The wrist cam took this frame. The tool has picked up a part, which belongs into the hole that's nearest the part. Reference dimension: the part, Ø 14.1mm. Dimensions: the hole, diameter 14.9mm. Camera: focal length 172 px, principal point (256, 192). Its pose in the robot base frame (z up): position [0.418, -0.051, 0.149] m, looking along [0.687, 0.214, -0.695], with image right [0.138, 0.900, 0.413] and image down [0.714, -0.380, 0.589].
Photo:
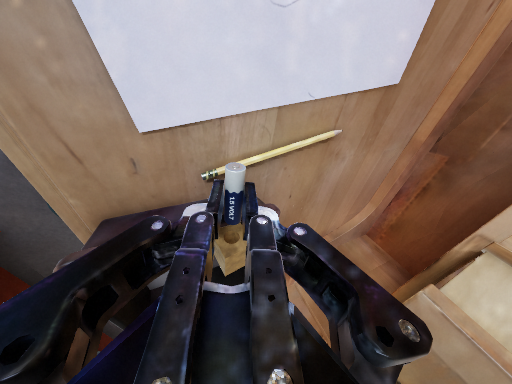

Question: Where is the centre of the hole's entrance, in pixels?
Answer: (231, 237)
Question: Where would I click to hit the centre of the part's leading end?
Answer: (232, 219)
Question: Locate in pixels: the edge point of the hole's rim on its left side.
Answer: (223, 237)
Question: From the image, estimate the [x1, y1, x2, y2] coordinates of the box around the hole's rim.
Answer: [223, 230, 239, 243]
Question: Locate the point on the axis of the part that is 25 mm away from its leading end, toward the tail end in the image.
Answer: (234, 195)
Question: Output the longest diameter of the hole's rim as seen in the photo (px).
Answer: 16
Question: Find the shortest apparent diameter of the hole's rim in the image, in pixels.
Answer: 13
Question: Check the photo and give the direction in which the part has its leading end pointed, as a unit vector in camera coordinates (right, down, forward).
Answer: [-0.11, 0.81, 0.57]
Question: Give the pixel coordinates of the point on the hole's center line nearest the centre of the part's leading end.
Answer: (232, 217)
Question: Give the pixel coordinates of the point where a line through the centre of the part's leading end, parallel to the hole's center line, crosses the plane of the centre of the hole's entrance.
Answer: (232, 238)
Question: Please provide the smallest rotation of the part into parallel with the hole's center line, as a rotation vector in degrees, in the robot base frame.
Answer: [1, 2, 1]
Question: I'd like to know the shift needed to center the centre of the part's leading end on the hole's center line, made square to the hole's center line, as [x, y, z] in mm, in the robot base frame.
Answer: [0.1, 0.2, -1.5]
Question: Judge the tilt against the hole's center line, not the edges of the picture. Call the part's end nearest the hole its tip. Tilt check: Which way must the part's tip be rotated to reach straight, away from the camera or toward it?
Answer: The tip must be rotated 2° away from the camera.
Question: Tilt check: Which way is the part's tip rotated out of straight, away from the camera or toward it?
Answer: The tip is rotated 2° toward the camera.
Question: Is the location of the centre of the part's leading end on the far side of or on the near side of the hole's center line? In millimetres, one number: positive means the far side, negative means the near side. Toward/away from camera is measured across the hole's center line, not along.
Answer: -1.5
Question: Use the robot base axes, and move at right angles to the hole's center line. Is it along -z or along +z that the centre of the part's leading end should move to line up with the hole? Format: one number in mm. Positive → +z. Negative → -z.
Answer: -1.5
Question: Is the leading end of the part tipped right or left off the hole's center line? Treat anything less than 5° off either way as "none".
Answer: none
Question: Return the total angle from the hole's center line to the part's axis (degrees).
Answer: 2
